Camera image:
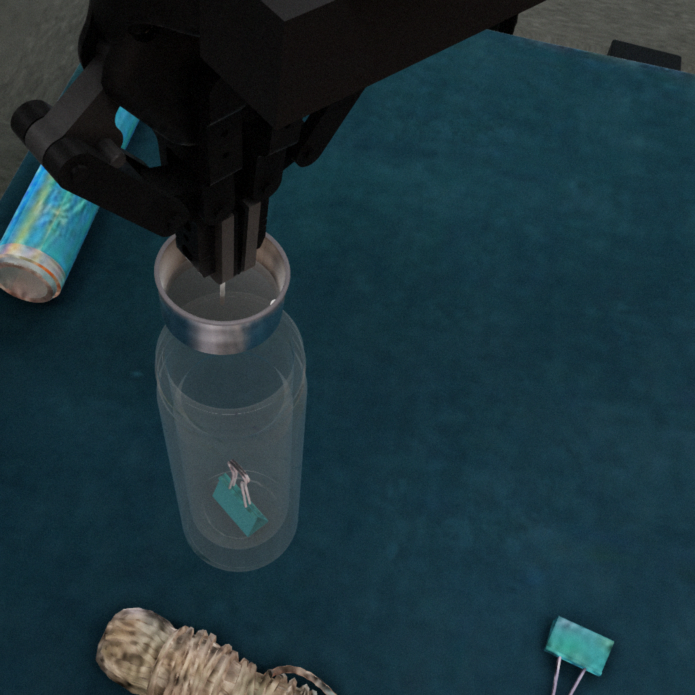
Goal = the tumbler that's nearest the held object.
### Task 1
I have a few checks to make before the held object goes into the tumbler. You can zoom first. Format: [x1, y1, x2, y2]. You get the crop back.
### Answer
[80, 250, 310, 480]
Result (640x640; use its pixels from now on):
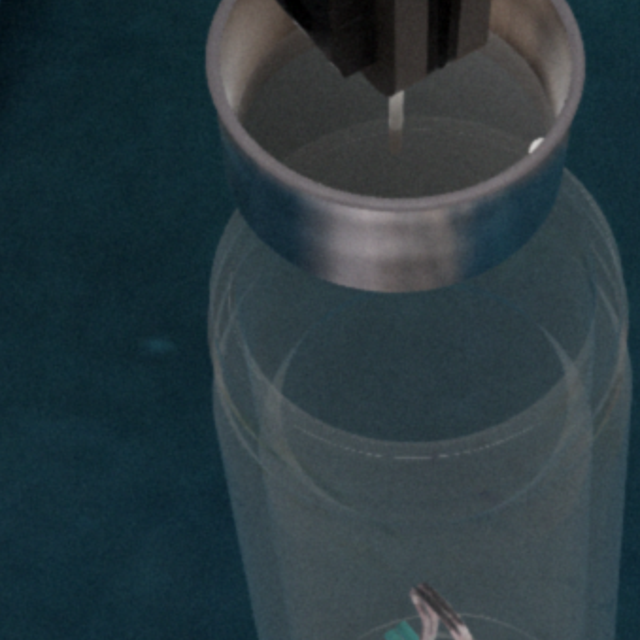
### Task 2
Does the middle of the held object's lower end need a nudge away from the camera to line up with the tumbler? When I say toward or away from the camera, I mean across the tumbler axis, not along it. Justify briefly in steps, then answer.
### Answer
Lower end at [395, 151], tumbler at [417, 280]
Gap along the axis ≈ 30.1 mm
Pushed straight in, it lands at [403, 265]
Its miss has a component of 16.5 px away from the camera
Scale that way ≈ 5.67 px/mm
Offset = 16.5 / 5.67 = 2.9 mm
So: no
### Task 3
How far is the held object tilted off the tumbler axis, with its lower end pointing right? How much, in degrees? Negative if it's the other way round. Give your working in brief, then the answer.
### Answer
Lower end at [395, 151]
10 mm back along its center line: [396, 108]
If it were straight, that would be at [392, 110]
The difference has a component of 4.0 px right
At about 7.34 px/mm, that's 4.0 / 7.34 = 0.5 mm
Its rear end leans asin(0.5 / 10) = 3° that way, so its lower end points left
So: -3
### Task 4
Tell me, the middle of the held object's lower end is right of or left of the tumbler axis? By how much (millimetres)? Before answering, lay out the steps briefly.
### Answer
Lower end at [395, 151], tumbler at [417, 280]
Gap along the axis ≈ 30.1 mm
Pushed straight in, it lands at [403, 265]
Its miss has a component of 13.5 px left
Scale that way ≈ 6.73 px/mm
Offset = 13.5 / 6.73 = 2.0 mm
So: left, 2.0 mm
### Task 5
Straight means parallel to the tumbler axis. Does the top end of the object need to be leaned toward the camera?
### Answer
Yes
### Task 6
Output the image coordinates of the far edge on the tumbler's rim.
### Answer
[407, 131]
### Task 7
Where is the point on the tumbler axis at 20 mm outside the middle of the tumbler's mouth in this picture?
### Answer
[413, 207]
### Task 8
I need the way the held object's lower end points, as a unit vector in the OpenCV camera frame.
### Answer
[-0.12, 0.56, 0.82]
